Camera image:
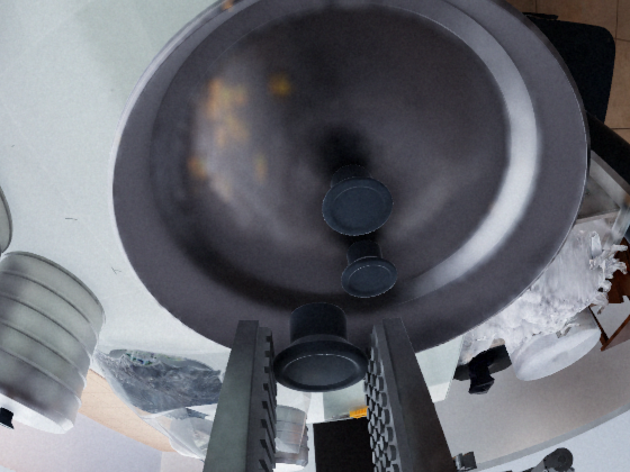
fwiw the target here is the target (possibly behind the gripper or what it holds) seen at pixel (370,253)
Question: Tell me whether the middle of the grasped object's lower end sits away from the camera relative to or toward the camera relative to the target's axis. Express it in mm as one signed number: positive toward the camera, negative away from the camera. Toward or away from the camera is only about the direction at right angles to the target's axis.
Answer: -5

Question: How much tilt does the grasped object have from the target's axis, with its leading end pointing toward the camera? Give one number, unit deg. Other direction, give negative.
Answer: -3

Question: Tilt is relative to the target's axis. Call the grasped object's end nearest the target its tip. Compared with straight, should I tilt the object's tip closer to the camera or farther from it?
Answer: Closer to the camera.

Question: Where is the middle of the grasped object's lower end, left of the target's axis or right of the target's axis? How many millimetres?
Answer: Left, 18 mm

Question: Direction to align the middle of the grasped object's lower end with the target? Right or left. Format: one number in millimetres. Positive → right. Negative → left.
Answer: 18

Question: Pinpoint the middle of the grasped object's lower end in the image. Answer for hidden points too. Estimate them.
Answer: [317, 320]

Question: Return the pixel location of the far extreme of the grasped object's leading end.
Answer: [322, 335]

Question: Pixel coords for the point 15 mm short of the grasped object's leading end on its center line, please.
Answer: [320, 367]

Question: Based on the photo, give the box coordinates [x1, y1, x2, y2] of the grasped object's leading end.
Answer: [288, 301, 346, 336]

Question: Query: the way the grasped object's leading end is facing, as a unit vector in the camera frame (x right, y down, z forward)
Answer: [-0.05, -0.71, 0.71]

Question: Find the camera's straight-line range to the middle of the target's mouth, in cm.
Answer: 10.0 cm

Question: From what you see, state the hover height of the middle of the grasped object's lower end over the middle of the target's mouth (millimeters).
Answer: 18 mm

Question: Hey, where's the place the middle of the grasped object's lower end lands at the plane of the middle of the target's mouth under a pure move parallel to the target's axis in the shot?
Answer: [314, 272]
